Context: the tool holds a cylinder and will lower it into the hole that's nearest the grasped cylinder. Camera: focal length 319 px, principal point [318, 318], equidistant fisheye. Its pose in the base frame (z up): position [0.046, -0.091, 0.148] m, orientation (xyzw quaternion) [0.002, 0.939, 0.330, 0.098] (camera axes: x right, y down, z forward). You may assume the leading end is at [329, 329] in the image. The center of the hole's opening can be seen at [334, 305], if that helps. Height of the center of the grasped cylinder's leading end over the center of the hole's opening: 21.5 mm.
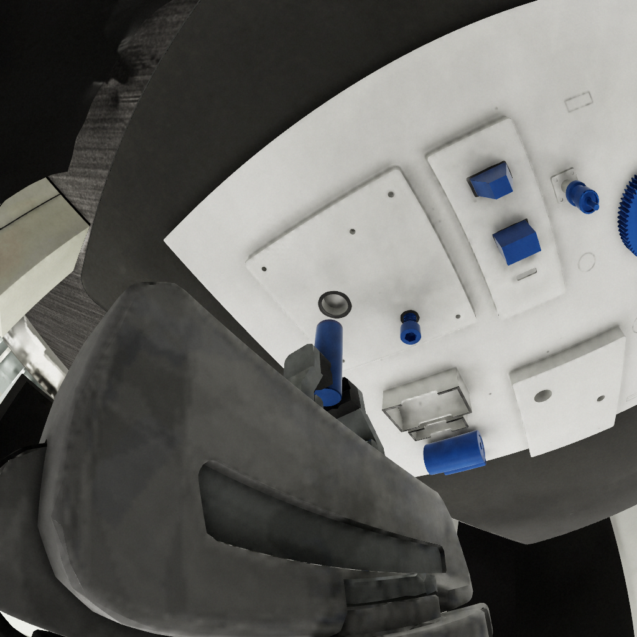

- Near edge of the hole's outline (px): [337, 294]
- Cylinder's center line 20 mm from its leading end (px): [328, 353]
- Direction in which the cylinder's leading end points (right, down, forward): [0.06, -0.64, 0.77]
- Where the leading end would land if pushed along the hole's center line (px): [334, 307]
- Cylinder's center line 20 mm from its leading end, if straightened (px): [323, 352]

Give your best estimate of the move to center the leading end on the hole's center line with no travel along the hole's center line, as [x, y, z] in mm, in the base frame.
[-0.1, -1.8, 0.0]

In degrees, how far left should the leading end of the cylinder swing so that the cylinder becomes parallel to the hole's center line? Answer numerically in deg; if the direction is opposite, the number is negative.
-7

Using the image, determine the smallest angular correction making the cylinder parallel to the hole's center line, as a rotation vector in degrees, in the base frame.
[1, 7, 0]

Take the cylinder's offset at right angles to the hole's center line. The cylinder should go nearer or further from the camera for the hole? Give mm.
Nearer, 1.8 mm.

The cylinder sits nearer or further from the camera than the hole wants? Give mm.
Further, 1.8 mm.
